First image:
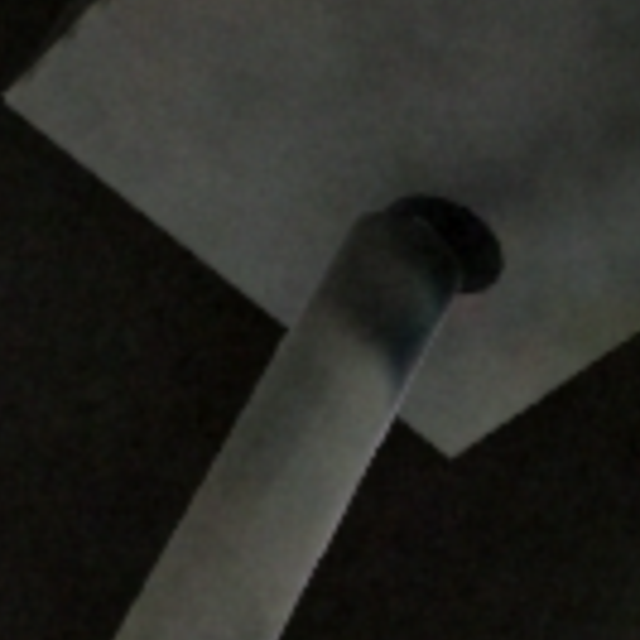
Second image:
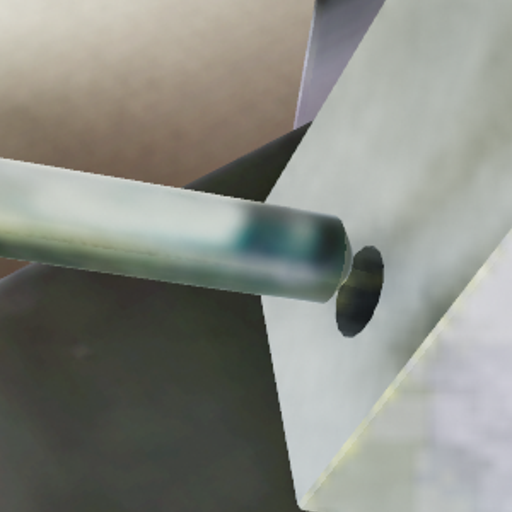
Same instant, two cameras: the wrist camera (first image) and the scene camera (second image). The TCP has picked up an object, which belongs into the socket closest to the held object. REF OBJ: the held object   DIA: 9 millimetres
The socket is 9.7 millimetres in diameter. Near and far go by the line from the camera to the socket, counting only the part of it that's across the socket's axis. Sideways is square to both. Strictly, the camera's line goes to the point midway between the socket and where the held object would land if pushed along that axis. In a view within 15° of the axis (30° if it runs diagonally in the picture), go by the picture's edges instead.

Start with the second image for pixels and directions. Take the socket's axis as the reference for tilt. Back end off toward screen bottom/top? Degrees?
Toward screen bottom, 7°
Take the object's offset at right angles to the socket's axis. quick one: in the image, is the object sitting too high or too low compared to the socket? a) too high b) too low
a
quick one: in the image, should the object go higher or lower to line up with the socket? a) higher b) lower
b
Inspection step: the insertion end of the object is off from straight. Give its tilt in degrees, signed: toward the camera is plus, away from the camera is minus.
3°
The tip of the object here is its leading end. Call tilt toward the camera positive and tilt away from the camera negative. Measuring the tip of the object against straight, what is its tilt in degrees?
+3°
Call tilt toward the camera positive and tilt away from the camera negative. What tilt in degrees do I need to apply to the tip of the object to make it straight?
-3°
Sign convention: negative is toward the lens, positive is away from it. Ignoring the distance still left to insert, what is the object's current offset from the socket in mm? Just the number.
1.1
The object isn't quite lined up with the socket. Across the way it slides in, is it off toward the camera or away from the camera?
away
